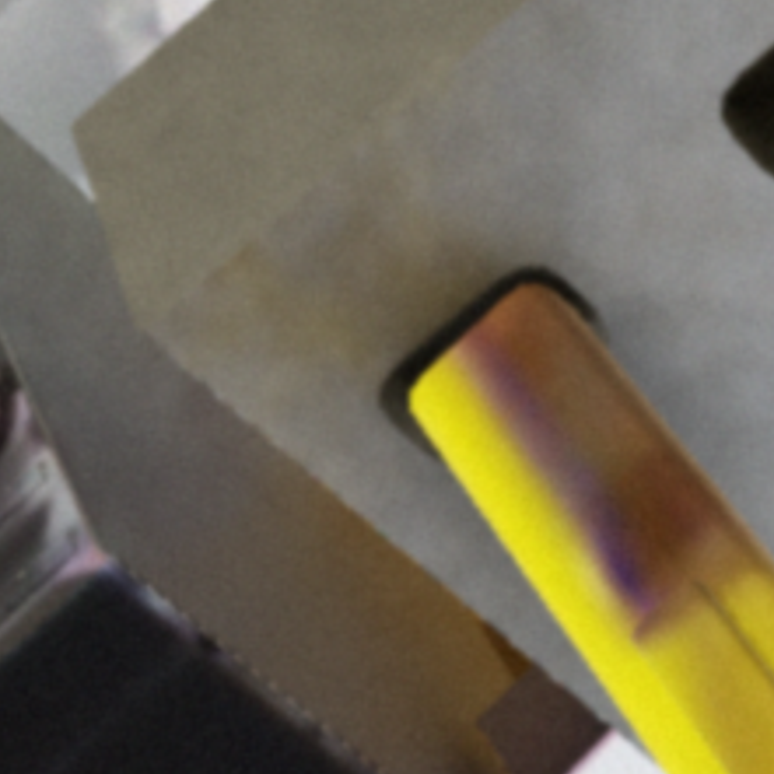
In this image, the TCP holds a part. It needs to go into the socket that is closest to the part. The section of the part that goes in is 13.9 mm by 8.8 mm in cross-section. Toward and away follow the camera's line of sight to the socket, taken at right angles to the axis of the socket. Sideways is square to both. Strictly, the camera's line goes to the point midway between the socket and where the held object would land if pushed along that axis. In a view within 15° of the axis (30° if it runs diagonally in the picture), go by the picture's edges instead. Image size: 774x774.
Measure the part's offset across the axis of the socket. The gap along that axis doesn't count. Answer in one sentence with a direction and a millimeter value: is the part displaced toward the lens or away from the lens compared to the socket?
It is displaced 4 mm toward the lens.
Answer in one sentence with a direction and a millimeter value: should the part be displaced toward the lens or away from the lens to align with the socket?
It should be displaced 4 mm away from the lens.
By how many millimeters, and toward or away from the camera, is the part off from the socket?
4 mm toward the camera.
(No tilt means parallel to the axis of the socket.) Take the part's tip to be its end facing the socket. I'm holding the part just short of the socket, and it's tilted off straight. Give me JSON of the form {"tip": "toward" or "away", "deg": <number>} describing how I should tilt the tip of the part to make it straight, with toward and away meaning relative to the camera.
{"tip": "away", "deg": 6}
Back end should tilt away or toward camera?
toward
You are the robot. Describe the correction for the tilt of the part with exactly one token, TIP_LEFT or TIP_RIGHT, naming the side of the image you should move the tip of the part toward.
TIP_RIGHT
